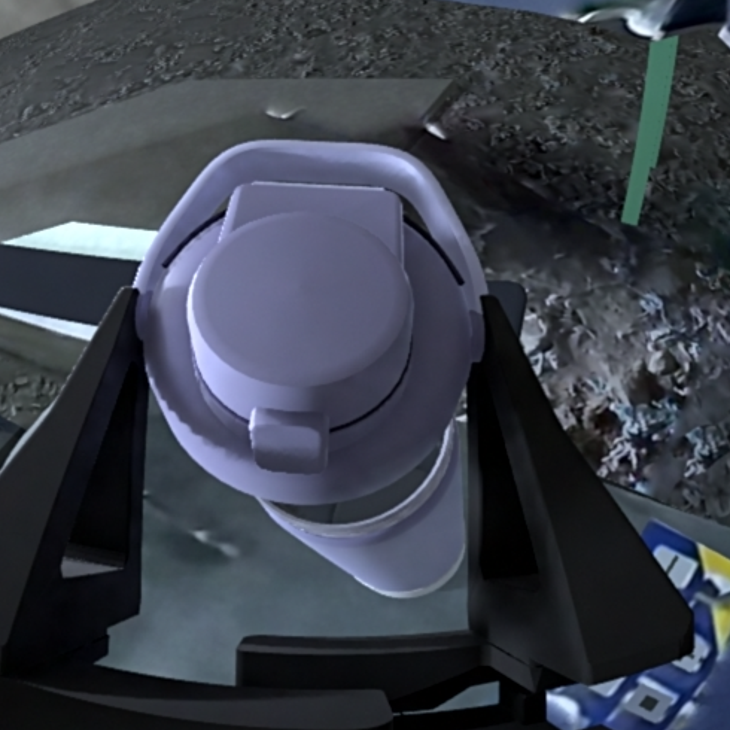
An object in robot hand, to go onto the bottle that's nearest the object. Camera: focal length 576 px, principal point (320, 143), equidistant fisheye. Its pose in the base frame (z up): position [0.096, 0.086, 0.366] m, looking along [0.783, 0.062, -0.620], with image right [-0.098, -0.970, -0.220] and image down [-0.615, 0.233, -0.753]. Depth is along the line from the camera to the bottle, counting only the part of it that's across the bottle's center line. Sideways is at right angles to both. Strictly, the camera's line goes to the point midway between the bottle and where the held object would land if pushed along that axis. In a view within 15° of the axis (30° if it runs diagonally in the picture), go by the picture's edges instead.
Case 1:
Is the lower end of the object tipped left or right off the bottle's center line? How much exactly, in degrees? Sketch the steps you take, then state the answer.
Lower end at (309, 361)
30 mm back along its center line: (306, 285)
If it were straight, that would be at (272, 287)
The difference has a component of 31.6 px right
At about 5.21 px/mm, that's 31.6 / 5.21 = 6.1 mm
Its rear end leans asin(6.1 / 30) = 12° that way, so its lower end points left
Answer: 12 deg left
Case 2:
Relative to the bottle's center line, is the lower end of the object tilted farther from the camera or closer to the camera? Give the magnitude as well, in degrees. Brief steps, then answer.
Lower end at (309, 361)
30 mm back along its center line: (306, 285)
If it were straight, that would be at (272, 287)
The difference has a component of 10.9 px closer to the camera
At about 4.03 px/mm, that's 10.9 / 4.03 = 2.7 mm
Its rear end leans asin(2.7 / 30) = 5° that way, so its lower end points farther from the camera
Answer: 5 deg farther
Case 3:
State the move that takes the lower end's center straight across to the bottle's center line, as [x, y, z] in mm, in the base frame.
[0.0, 0.7, 0.0]
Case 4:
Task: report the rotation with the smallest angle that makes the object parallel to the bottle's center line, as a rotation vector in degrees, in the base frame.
[-13, 1, 0]
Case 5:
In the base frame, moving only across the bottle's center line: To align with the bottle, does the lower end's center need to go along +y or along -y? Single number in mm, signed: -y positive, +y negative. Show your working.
Move right ≈ -0.7 mm, along [0.31, -0.95, 0.00]
Move farther from the camera ≈ 0.3 mm, along [0.95, 0.31, 0.00]
y: -0.7 × -0.95 + 0.3 × 0.31 = 0.8 mm
Answer: -0.8
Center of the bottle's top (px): (339, 424)
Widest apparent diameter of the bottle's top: 224 px
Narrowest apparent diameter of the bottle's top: 196 px
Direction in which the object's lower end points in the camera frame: [0.00, 0.77, 0.64]
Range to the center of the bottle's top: 17.1 cm
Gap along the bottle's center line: 39.6 mm
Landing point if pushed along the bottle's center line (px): (341, 424)
